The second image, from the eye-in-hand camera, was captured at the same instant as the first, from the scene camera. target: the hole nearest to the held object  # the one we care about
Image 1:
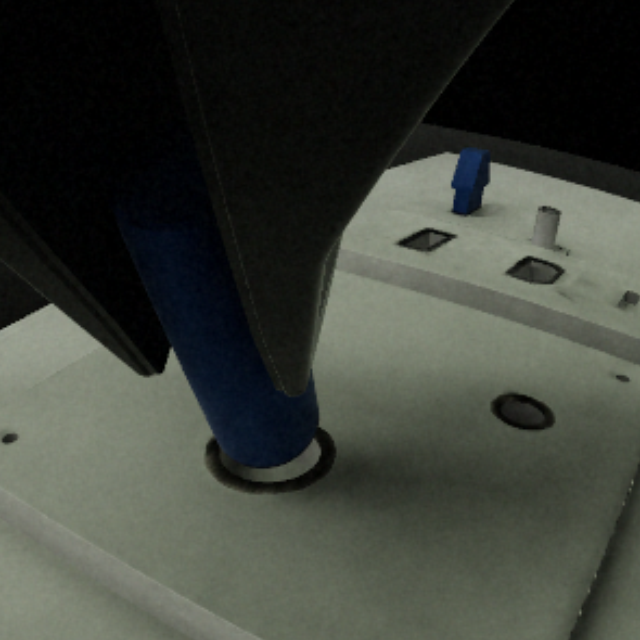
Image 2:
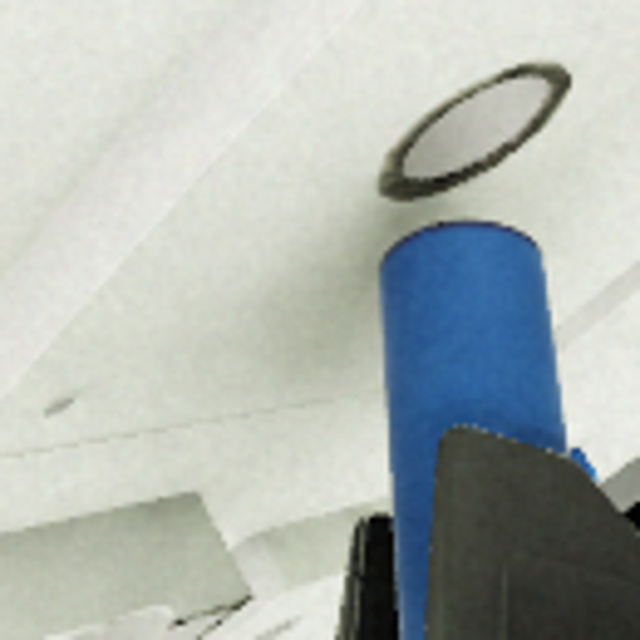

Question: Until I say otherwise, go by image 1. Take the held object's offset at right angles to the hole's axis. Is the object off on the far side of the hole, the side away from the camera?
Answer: No
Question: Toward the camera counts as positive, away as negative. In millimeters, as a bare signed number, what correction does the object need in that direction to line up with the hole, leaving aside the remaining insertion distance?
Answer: -9.4
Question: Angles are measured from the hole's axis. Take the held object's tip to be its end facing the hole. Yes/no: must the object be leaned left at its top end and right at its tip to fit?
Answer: no
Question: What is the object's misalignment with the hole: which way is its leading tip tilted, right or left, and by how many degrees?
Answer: Right, 7.9 degrees
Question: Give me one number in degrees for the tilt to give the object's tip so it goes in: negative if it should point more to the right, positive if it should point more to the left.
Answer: +7.9°
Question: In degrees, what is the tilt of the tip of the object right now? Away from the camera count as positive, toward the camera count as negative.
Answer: +27.9°
